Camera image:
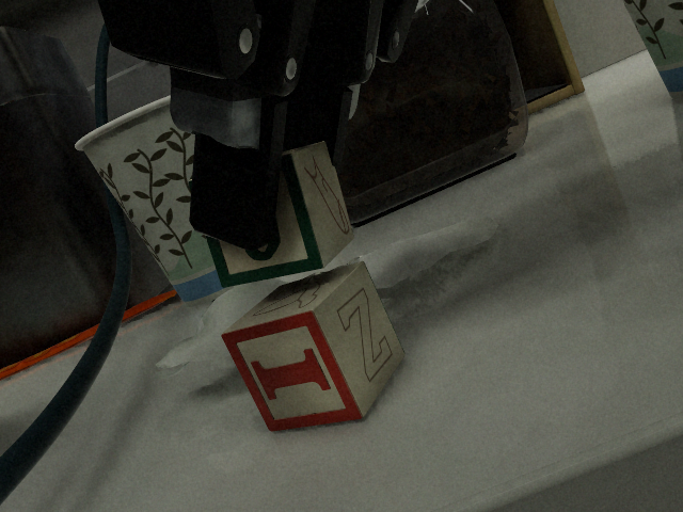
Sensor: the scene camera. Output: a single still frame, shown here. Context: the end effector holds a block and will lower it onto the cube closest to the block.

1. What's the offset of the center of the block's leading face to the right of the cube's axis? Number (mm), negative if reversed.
3.4

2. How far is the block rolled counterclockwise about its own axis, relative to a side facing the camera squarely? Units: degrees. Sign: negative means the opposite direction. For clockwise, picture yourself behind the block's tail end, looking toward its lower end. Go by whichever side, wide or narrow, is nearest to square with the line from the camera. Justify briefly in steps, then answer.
Across its lower end, its midline runs from (245, 271) to (340, 252)
Square to the camera, that would run from (240, 277) to (342, 247)
So it's rolled about 24° clockwise
Answer: -24

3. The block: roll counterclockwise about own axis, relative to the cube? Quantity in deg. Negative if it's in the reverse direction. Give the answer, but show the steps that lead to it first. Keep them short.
Across its lower end, its midline runs from (245, 271) to (340, 252)
Matched to the cube, that would run from (250, 268) to (337, 255)
So it's rolled about 11° counterclockwise
Answer: 11

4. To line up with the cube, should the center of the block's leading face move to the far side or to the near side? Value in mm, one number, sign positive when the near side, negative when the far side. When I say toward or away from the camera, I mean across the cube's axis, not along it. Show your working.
Lower end at (291, 262), cube at (293, 295)
Gap along the axis ≈ 5.9 mm
Pushed straight on, it lands at (300, 281)
Its miss has a component of 10.4 px to the far side
Scale that way ≈ 0.78 px/mm
Offset = 10.4 / 0.78 = 13.3 mm
Answer: 13.3

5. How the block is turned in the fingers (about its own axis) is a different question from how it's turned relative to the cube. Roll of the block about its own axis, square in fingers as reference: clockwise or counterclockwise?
counterclockwise
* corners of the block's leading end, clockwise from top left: (221, 289), (265, 257), (355, 238), (324, 268)
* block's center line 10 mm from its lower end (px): (281, 228)
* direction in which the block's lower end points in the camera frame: [0.26, 0.94, 0.20]
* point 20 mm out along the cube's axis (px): (260, 226)
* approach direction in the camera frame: [0.41, 0.89, 0.20]
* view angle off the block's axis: 79°
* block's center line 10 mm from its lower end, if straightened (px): (276, 230)
